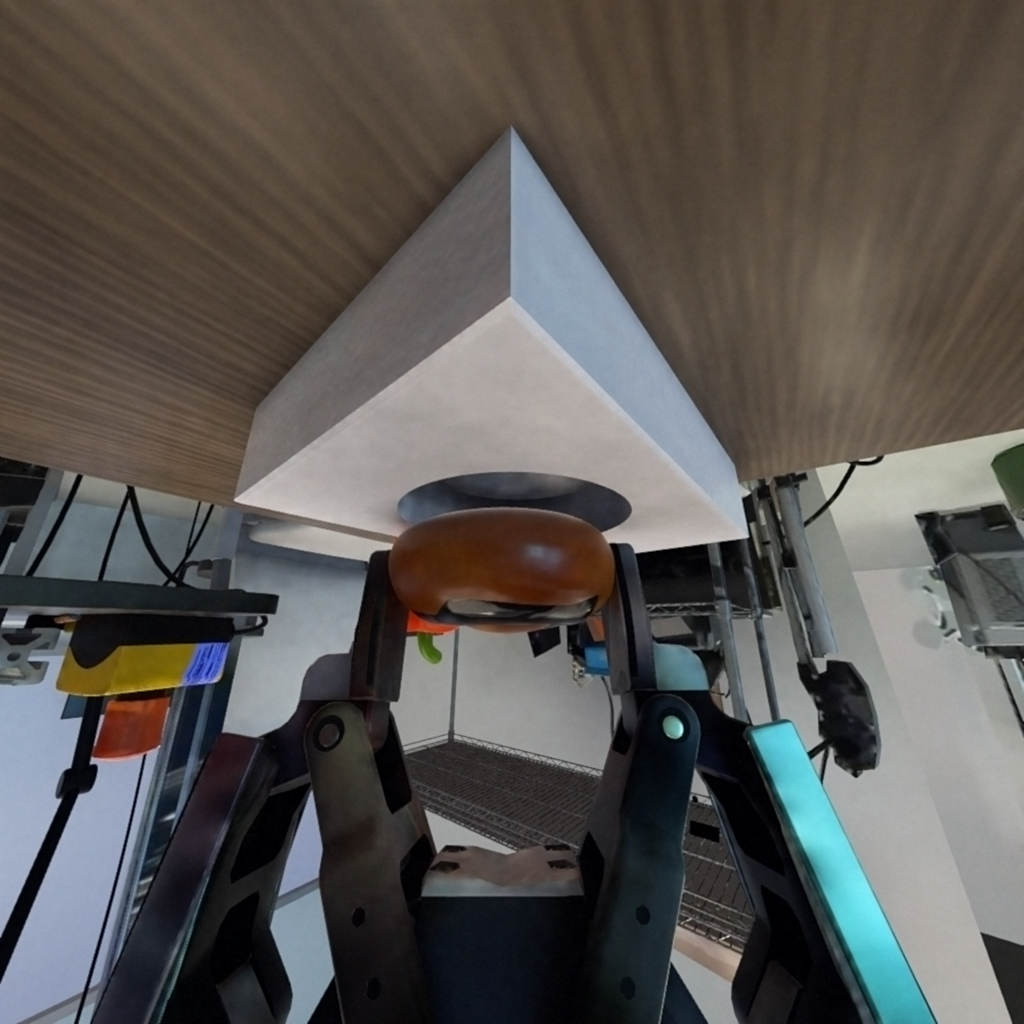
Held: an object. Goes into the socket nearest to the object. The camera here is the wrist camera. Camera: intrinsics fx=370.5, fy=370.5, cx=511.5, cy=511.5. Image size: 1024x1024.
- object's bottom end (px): [501, 530]
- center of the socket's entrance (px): [514, 518]
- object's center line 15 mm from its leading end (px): [502, 581]
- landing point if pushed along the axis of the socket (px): [501, 523]
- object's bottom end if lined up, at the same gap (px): [514, 525]

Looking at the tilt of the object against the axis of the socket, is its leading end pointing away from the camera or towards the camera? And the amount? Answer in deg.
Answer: 1 degree towards

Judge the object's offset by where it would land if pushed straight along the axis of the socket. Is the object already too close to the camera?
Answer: No

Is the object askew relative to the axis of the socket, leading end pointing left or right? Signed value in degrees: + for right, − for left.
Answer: -2
